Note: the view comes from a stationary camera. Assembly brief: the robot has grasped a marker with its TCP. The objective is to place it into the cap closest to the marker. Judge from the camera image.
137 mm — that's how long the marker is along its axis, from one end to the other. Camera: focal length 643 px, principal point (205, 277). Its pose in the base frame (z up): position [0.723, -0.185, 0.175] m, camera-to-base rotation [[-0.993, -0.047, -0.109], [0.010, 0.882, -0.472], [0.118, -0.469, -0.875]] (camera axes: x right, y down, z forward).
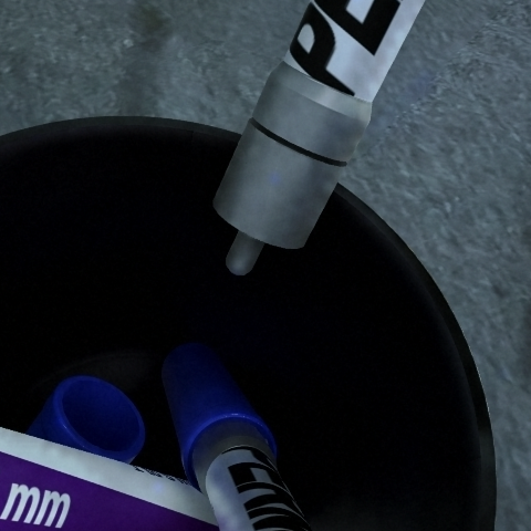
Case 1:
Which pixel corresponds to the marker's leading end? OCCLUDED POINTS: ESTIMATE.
(234, 273)
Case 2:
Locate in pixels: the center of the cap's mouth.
(101, 414)
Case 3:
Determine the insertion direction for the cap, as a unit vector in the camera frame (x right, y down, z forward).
[-0.57, 0.71, 0.40]
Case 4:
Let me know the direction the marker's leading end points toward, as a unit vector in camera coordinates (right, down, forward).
[-0.38, 0.83, 0.42]
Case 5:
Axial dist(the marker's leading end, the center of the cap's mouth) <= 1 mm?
No
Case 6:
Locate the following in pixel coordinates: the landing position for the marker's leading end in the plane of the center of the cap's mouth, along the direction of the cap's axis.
(98, 438)
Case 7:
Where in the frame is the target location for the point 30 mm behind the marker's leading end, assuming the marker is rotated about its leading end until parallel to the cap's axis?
(391, 82)
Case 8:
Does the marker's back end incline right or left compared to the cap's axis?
Left
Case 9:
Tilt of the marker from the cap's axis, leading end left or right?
Right
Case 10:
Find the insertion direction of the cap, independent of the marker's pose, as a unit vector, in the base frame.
[0.49, 0.44, -0.75]
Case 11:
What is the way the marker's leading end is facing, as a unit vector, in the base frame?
[0.30, 0.53, -0.80]
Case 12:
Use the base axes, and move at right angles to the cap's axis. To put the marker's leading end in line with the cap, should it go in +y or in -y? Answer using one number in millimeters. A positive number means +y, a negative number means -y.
-5
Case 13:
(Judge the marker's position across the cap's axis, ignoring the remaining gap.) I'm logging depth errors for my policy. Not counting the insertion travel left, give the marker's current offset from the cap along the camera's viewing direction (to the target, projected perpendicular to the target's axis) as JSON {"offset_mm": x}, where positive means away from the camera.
{"offset_mm": -5}
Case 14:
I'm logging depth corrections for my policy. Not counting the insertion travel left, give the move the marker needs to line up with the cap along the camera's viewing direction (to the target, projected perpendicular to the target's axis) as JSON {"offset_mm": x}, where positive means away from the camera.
{"offset_mm": 5}
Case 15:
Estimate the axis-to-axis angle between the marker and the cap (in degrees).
13°
